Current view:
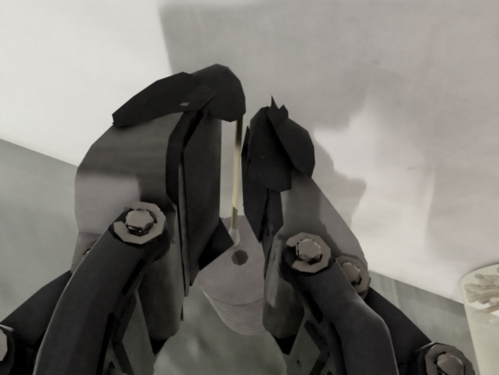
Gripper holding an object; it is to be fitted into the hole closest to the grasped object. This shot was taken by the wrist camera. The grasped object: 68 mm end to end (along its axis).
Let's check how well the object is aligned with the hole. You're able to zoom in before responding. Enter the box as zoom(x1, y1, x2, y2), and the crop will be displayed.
zoom(150, 190, 260, 300)
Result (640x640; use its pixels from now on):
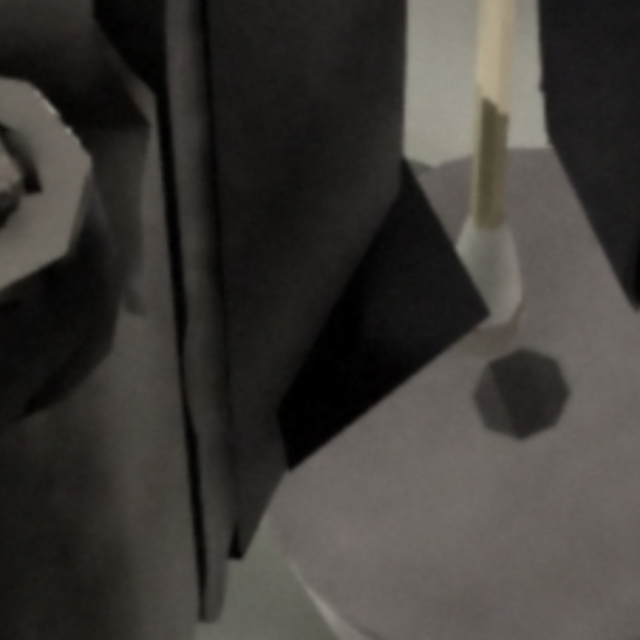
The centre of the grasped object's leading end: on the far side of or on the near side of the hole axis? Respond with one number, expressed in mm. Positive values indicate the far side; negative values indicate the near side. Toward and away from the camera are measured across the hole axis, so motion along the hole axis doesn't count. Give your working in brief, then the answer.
Leading end at [480, 341], hole at [521, 393]
Gap along the axis ≈ 17.0 mm
Pushed straight in, it lands at [517, 436]
Its miss has a component of 38.4 px to the near side
Scale that way ≈ 13.3 px/mm
Offset = 38.4 / 13.3 = 2.9 mm
Final answer: -2.9
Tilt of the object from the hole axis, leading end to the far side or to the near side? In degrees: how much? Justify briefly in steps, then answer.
Leading end at [480, 341]
30 mm back along its center line: [497, 29]
If it were straight, that would be at [398, 127]
The difference has a component of 67.4 px to the far side
At about 15.62 px/mm, that's 67.4 / 15.62 = 4.3 mm
Its back end leans asin(4.3 / 30) = 8° that way, so its leading end points to the near side
Final answer: 8° to the near side
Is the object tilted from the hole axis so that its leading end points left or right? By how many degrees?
14° left
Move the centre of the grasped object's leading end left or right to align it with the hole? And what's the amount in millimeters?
1.3 mm right
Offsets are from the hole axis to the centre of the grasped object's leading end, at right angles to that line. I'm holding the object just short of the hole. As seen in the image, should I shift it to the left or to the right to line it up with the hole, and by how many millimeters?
To the right, 1.3 mm
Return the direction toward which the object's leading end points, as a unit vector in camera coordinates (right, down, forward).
[-0.06, 0.68, 0.73]
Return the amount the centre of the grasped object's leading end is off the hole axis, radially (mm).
3.2
